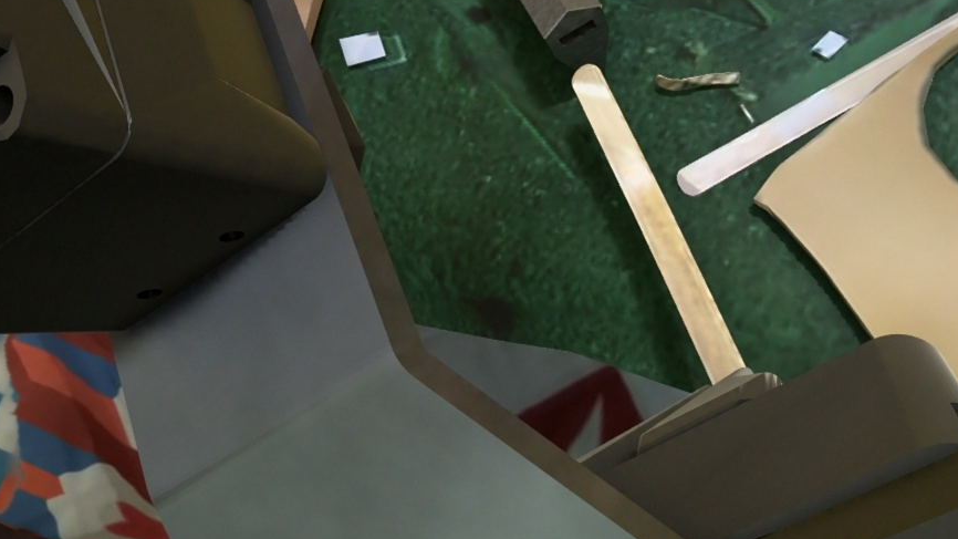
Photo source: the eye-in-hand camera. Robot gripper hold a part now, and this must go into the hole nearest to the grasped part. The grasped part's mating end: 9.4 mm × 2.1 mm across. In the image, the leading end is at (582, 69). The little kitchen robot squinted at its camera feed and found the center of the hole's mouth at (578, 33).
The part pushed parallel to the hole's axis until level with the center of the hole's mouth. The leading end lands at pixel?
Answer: (565, 42)
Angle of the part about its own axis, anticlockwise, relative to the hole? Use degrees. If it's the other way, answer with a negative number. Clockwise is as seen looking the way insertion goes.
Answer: 23
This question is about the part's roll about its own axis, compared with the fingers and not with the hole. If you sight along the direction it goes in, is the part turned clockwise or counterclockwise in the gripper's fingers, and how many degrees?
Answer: Counterclockwise, 9 degrees
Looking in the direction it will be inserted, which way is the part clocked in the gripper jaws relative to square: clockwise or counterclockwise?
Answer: Counterclockwise
